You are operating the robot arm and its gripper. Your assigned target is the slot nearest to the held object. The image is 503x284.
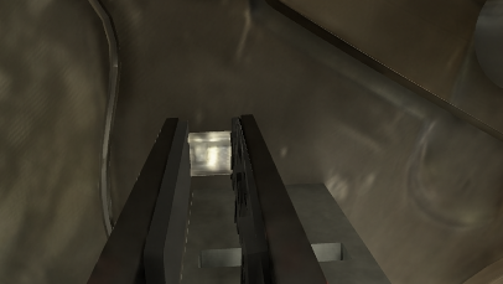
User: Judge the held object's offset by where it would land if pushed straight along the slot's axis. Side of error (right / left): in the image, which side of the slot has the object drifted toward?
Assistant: Left
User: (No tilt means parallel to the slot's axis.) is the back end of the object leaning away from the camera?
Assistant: no
